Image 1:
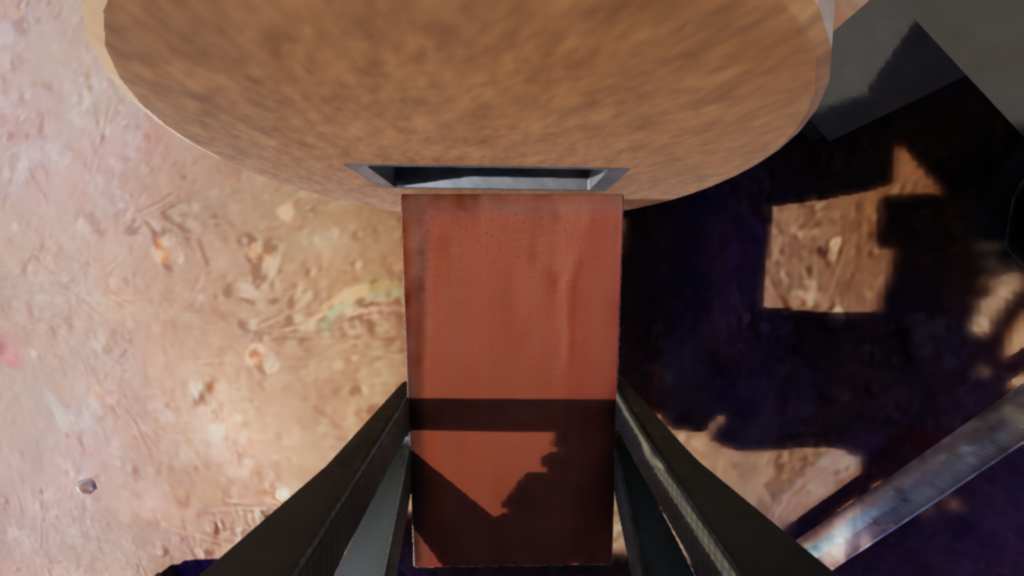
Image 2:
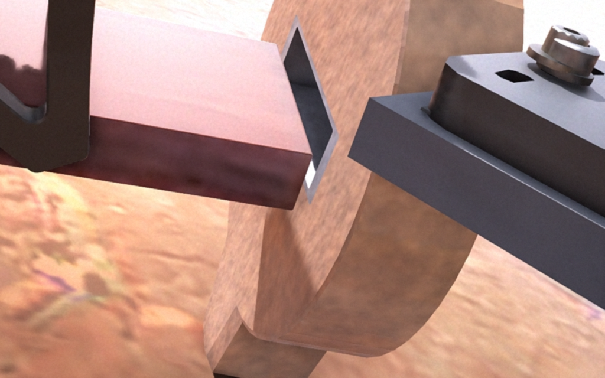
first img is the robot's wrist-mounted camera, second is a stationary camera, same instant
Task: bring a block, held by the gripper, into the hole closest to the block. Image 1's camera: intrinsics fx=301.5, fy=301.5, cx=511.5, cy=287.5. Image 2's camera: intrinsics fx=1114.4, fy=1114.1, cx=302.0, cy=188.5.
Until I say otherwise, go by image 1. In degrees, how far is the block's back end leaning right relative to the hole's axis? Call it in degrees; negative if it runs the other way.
+1
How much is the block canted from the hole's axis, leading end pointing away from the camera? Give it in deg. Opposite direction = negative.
-3
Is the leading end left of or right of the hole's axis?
Right
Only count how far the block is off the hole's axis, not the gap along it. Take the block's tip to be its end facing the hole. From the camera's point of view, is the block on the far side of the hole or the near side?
The far side
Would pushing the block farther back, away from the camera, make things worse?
Yes
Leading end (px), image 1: [512, 199]
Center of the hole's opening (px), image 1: [490, 179]
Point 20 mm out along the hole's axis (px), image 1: [489, 248]
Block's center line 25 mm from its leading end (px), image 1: [512, 281]
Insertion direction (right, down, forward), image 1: [0.01, -1.00, -0.05]
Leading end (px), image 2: [285, 122]
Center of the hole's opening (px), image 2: [302, 102]
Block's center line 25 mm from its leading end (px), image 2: [198, 106]
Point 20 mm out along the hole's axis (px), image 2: [235, 86]
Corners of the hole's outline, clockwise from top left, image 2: [297, 25], [333, 131], [308, 189], [277, 78]
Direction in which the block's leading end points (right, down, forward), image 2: [0.94, 0.15, 0.30]
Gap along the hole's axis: 5 mm
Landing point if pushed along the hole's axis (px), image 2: [301, 126]
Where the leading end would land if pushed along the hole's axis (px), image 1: [512, 183]
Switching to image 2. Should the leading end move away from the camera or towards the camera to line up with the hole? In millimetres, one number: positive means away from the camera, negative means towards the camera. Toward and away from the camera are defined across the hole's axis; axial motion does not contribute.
+4
